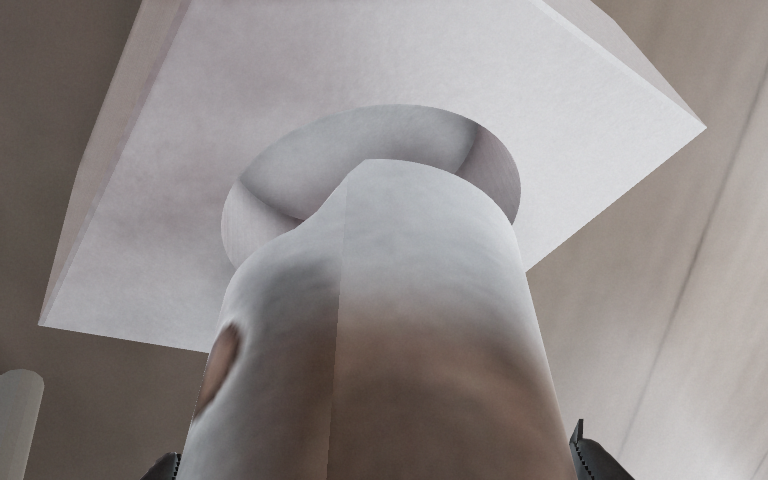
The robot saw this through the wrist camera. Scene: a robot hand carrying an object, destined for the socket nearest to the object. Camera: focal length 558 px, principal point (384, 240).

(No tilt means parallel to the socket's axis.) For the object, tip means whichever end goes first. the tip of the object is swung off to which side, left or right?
right
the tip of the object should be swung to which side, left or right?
left
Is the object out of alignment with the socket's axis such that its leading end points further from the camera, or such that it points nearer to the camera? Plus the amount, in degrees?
8 degrees further
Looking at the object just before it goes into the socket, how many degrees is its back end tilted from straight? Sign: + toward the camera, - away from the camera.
+8°
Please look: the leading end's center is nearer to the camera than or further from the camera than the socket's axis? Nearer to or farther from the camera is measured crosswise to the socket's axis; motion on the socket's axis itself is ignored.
Further
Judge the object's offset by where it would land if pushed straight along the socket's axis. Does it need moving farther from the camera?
No.
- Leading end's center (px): (378, 273)
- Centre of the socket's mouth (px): (376, 228)
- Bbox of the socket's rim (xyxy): [222, 104, 521, 312]
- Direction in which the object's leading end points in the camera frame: [0.00, -0.69, 0.72]
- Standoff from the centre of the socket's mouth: 7.2 mm
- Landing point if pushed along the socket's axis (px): (373, 249)
